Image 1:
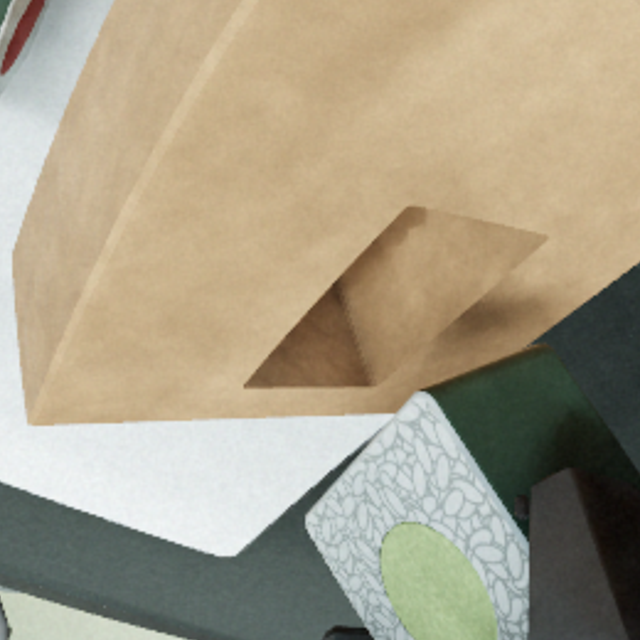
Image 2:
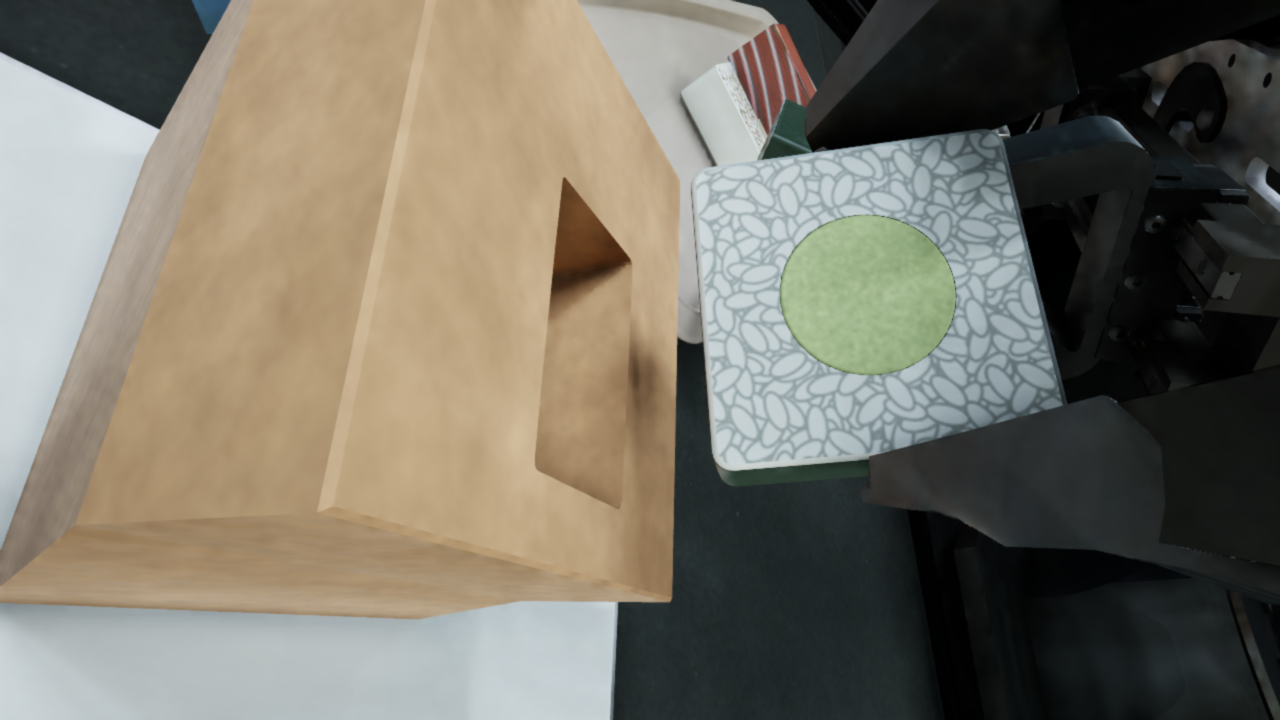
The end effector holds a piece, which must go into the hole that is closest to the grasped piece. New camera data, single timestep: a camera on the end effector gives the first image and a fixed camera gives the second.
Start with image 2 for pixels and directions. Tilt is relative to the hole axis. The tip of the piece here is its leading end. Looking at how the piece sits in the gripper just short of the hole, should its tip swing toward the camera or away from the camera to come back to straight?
Its tip should swing 14° away from the camera.
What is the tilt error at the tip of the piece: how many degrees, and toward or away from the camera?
14° toward the camera
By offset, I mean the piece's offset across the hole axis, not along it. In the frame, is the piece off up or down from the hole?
down
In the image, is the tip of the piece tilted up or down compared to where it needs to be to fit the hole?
up
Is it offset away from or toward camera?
Toward
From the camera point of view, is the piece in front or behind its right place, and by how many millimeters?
In front, 1.9 mm
